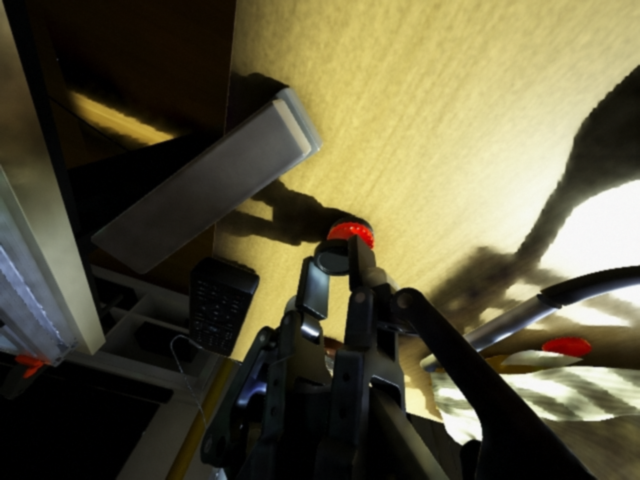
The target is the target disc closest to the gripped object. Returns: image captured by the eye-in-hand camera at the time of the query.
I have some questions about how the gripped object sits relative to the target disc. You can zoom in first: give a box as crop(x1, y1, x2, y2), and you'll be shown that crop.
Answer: crop(270, 200, 390, 320)
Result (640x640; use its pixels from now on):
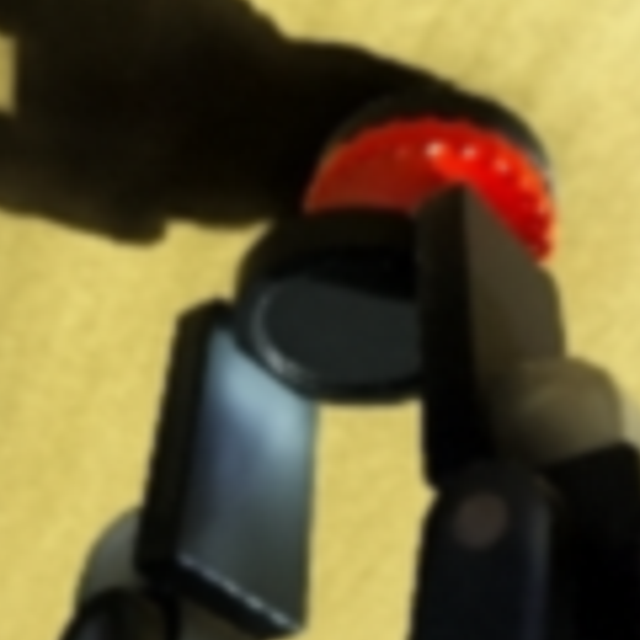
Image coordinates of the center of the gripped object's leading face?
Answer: (360, 292)
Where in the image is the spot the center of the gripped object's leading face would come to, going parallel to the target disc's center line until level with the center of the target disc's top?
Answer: (363, 262)
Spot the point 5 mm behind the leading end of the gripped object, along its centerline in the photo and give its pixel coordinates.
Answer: (360, 323)
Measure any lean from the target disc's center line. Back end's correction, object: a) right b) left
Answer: b
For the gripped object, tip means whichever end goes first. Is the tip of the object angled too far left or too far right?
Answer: Too far left
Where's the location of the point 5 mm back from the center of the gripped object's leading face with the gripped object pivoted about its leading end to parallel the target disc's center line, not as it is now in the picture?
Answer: (357, 319)
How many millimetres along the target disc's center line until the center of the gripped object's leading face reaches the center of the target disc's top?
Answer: 6.0 mm
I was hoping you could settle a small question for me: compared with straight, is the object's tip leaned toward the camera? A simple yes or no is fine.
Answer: Yes
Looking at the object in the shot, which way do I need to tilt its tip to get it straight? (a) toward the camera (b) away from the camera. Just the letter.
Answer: b
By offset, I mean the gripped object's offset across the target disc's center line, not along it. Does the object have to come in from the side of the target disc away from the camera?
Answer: Yes
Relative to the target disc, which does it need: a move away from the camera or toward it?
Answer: toward
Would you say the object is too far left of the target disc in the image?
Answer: Yes
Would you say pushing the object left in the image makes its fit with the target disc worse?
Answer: Yes
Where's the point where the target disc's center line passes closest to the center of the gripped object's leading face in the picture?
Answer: (424, 277)
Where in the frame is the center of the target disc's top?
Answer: (425, 247)
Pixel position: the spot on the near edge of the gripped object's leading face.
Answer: (363, 203)
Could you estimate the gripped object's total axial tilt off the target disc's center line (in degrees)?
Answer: 9
